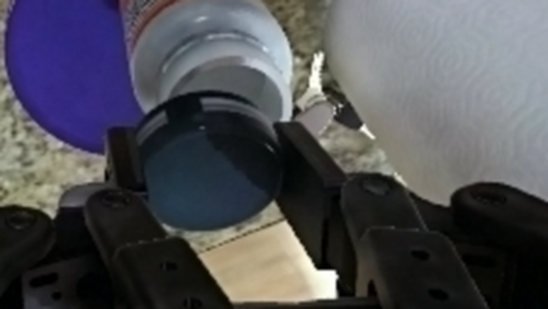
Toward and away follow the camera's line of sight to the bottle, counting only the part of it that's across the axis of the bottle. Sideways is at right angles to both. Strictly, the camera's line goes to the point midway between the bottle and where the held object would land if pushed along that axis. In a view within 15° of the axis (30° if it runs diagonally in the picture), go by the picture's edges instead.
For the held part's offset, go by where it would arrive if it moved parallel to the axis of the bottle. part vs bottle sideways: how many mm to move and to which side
10 mm, right
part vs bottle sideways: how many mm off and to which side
10 mm, left
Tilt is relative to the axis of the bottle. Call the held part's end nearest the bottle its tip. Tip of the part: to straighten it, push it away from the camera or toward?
Away
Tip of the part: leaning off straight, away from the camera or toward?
Toward
